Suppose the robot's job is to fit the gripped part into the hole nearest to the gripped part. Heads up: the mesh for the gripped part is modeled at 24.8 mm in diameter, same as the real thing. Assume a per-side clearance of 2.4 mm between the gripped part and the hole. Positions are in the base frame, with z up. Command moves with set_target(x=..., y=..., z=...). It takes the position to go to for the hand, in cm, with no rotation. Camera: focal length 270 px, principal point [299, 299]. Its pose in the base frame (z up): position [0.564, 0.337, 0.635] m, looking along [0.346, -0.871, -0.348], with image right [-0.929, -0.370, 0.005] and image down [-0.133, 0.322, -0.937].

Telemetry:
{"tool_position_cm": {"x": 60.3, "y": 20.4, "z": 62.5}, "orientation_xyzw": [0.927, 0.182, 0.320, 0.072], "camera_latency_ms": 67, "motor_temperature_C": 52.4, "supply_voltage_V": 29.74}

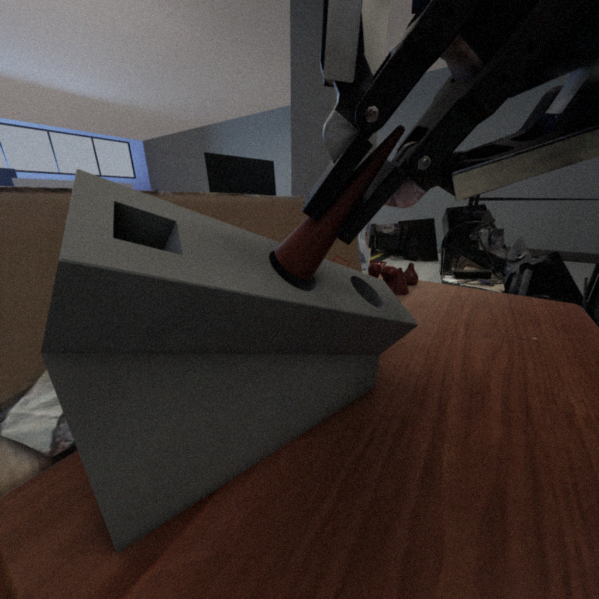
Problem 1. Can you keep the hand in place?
set_target(x=60.3, y=20.4, z=62.5)
